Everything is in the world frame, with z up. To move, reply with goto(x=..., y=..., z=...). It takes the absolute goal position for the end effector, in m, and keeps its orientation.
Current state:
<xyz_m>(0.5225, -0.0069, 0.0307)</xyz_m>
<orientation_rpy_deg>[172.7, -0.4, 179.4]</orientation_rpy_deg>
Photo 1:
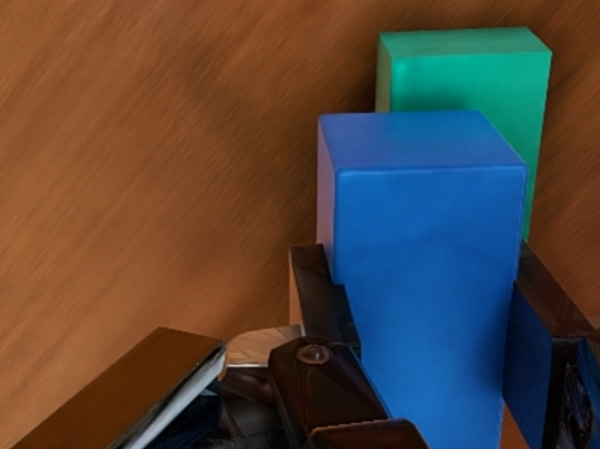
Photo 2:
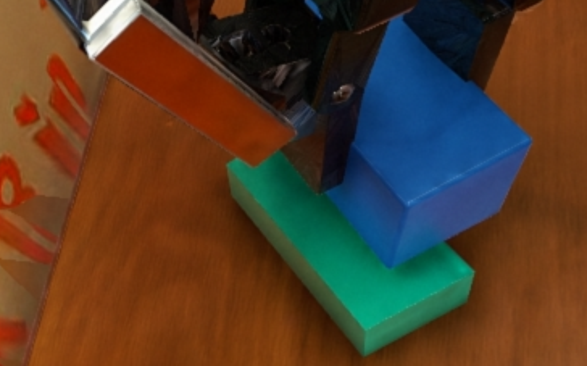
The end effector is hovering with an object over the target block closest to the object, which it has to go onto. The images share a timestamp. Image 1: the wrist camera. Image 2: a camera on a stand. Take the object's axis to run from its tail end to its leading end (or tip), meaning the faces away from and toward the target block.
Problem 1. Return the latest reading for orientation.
[172.7, -0.4, 179.4]

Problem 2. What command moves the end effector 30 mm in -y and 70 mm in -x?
goto(x=0.4525, y=-0.0369, z=0.0307)

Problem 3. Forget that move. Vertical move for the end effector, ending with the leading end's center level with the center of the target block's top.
goto(x=0.5225, y=-0.0069, z=0.0255)
